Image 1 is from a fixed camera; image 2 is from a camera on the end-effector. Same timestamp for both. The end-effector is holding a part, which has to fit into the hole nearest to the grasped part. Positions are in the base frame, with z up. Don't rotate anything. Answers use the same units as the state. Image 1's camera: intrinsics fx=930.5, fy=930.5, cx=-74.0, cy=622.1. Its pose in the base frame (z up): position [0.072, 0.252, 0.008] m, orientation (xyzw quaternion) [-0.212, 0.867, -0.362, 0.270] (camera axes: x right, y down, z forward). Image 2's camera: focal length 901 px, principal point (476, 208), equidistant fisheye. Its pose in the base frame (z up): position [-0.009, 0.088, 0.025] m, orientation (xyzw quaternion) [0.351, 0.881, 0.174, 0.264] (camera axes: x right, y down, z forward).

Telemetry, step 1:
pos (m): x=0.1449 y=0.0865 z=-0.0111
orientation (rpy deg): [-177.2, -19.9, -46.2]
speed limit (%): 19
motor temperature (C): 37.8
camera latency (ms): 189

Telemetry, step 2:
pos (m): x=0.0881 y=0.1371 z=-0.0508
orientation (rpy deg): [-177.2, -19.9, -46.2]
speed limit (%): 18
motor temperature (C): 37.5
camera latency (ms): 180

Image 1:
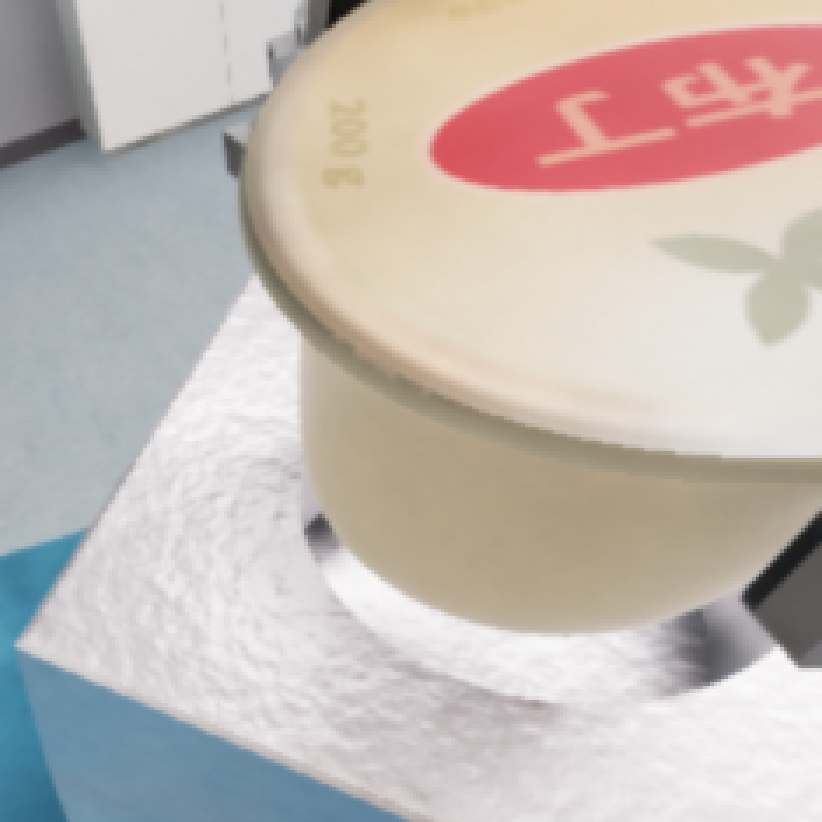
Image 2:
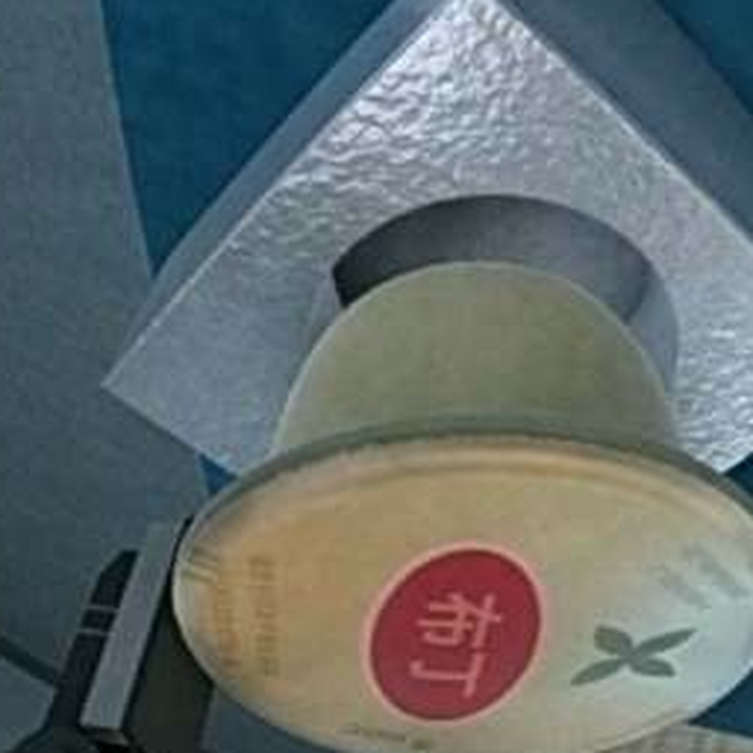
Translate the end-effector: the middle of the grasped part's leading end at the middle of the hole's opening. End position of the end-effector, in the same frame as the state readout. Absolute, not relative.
x=0.0857 y=0.1362 z=-0.0563
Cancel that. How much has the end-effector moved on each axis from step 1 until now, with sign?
x=-0.0568 y=0.0506 z=-0.0397
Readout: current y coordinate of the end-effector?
0.1371
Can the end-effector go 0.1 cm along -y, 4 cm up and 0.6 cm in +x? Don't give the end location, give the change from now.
x=0.0060 y=-0.0010 z=0.0400
